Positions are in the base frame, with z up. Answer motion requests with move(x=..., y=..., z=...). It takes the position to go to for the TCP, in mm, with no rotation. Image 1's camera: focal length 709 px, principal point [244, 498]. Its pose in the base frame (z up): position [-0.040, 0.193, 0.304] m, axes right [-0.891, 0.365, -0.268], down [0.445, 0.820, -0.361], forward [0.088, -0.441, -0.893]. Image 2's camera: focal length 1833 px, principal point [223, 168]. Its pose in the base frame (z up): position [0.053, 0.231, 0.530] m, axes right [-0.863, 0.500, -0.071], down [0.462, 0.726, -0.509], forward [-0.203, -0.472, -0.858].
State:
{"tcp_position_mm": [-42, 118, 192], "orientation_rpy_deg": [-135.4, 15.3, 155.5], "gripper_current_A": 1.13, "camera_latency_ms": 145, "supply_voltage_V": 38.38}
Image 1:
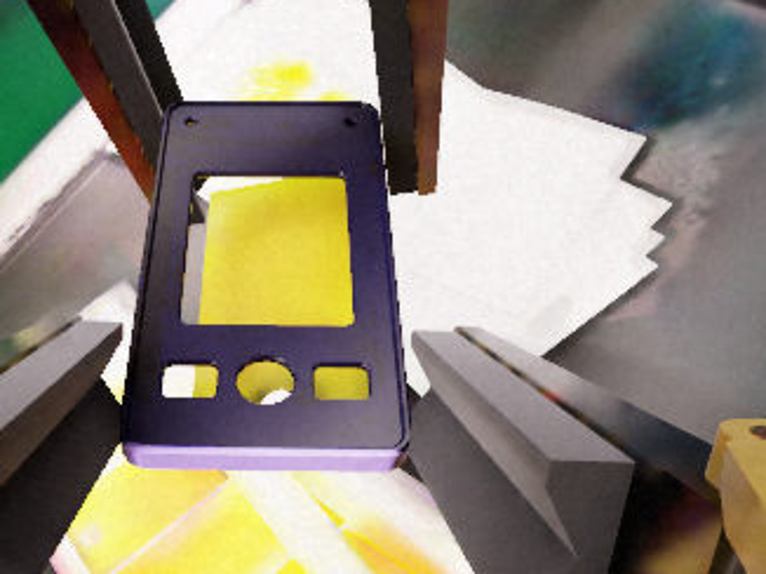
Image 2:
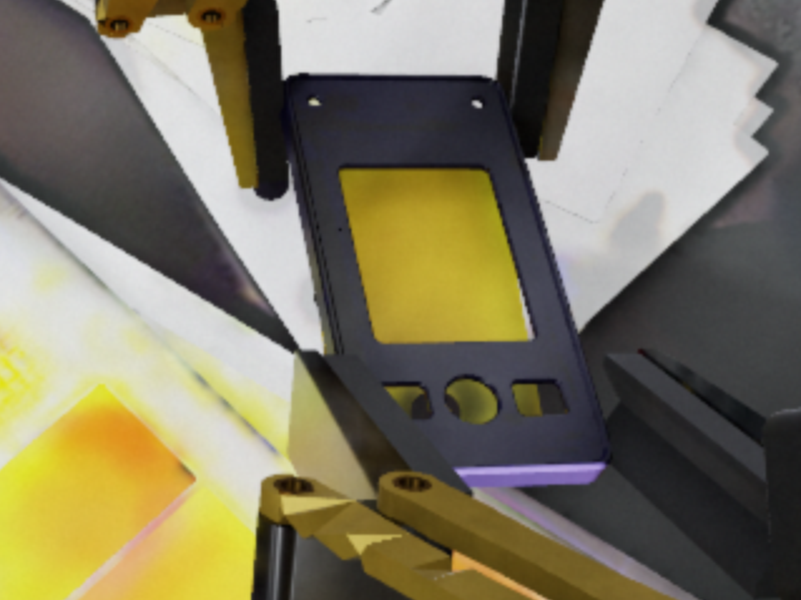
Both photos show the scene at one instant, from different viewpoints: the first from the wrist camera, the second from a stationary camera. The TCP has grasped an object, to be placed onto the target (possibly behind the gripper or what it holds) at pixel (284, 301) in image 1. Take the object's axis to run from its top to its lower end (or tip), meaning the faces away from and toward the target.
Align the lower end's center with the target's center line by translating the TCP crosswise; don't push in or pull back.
move(x=-44, y=111, z=192)
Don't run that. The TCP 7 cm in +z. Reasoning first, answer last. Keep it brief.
Now at [-42, 118, 192]
Move by [0, 0, 70]
x: -42 + 0 = -42
y: 118 + 0 = 118
z: 192 + 70 = 262
So: move(x=-42, y=118, z=262)
